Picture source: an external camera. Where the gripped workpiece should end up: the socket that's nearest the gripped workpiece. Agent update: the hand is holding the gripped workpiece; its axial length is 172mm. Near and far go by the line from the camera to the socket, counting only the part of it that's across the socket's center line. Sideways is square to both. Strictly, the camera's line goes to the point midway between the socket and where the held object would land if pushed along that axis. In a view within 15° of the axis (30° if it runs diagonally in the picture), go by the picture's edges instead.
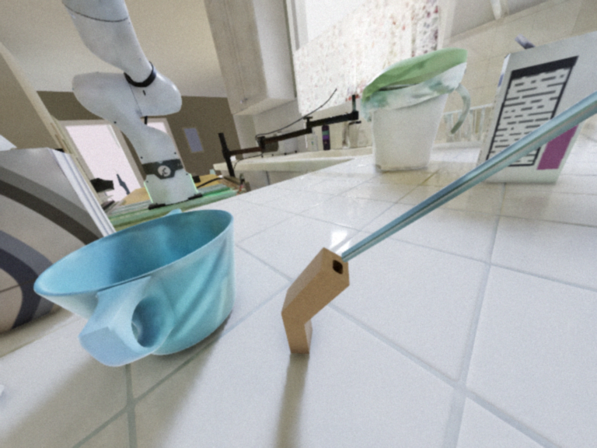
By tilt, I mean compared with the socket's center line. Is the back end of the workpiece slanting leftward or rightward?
It slants rightward.
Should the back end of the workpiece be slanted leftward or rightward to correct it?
It should be slanted leftward.
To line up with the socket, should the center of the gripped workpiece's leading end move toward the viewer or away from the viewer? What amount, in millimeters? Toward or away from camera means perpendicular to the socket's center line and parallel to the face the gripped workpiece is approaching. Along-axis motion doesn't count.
Away, 2.7 mm
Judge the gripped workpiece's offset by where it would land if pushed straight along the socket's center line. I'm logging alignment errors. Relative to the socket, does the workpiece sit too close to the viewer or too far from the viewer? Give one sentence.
It sits too close to the viewer.
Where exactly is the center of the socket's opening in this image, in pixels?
(337,266)
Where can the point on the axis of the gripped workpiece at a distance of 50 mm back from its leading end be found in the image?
(494,164)
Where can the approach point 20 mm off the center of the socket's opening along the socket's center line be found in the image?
(369,235)
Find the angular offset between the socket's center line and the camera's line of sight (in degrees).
55 deg
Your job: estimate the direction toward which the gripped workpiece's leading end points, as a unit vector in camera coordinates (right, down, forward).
[-0.63, 0.57, 0.53]
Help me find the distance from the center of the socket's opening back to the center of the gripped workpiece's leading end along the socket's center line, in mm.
7.0 mm
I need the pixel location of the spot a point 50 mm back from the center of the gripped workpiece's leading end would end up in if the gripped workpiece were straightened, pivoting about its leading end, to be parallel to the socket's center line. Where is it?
(462,137)
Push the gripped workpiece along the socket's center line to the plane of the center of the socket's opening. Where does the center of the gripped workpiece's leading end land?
(333,267)
